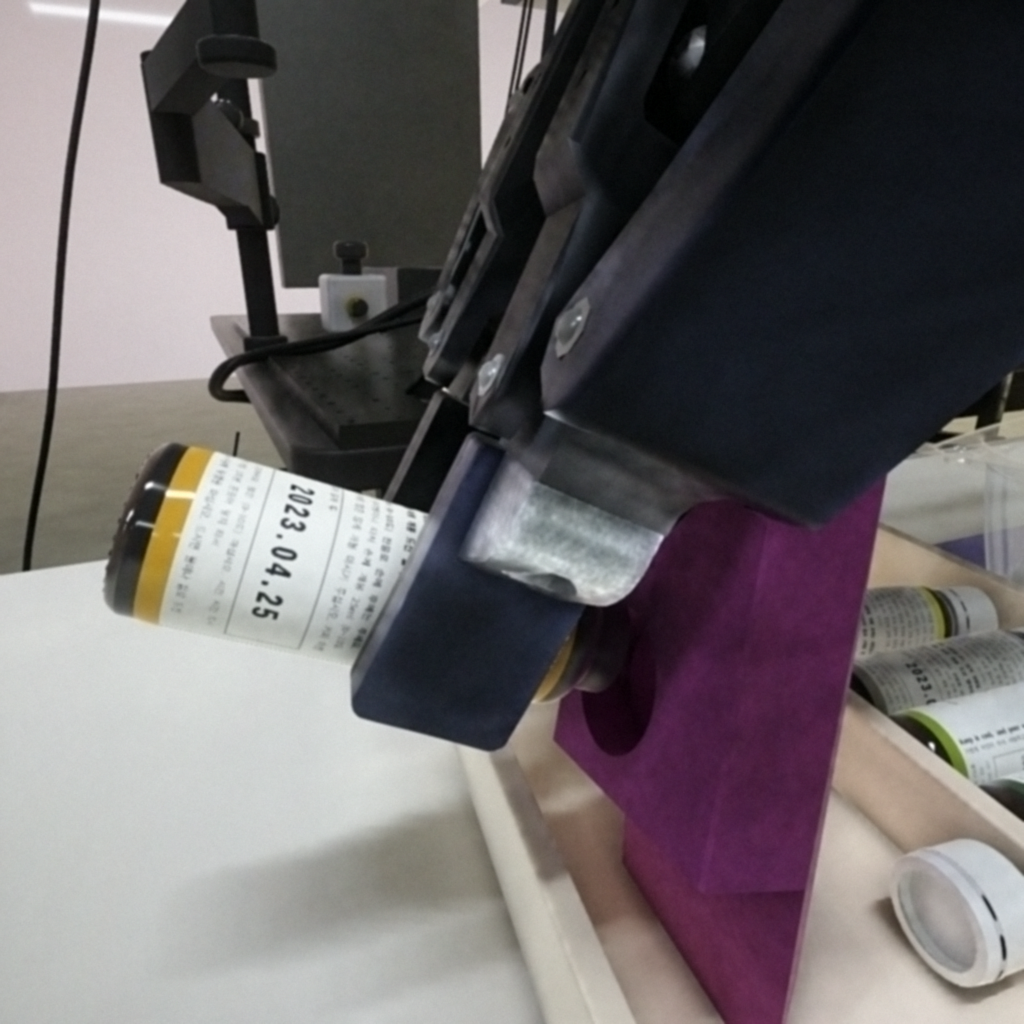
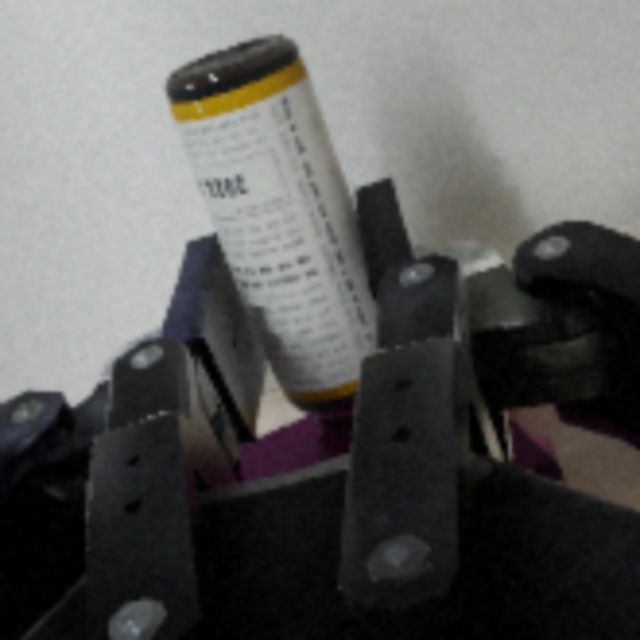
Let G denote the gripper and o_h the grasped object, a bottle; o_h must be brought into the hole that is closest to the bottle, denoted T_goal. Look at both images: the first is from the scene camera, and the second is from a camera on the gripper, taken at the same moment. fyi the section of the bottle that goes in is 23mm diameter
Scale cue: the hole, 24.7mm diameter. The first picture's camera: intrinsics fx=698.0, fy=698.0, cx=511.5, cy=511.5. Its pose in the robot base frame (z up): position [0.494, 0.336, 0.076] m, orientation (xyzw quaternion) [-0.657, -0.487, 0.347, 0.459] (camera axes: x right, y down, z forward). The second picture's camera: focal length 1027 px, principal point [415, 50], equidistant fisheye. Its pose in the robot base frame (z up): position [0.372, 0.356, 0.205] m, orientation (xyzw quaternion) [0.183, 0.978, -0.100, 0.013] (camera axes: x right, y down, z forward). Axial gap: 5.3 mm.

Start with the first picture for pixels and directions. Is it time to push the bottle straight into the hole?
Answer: Not yet. Tilt the bottle's tail end 8° toward the bottom of the picture, pivoting on its leading end. Move the bottle 5.7 mm toward the bottom of the picture and 4.7 mm to the far side. Then guide it straight in.
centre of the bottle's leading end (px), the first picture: [603, 642]
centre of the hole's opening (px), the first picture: [615, 678]
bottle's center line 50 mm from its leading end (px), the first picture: [288, 562]
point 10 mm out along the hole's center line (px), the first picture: [561, 674]
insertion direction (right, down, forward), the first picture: [0.93, 0.15, 0.34]
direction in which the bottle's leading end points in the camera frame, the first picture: [0.90, 0.28, 0.32]
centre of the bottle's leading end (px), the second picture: [360, 414]
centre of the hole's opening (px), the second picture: [378, 420]
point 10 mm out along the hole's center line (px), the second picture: [359, 375]
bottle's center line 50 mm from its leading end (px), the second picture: [266, 166]
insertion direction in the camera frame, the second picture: [0.36, 0.93, 0.07]
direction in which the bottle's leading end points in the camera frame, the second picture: [0.30, 0.94, 0.19]
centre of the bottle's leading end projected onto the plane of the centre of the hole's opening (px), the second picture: [371, 438]
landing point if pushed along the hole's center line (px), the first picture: [631, 644]

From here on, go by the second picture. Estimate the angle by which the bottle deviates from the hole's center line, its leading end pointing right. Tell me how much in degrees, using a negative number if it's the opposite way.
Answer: -2

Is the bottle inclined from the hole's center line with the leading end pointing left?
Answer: yes
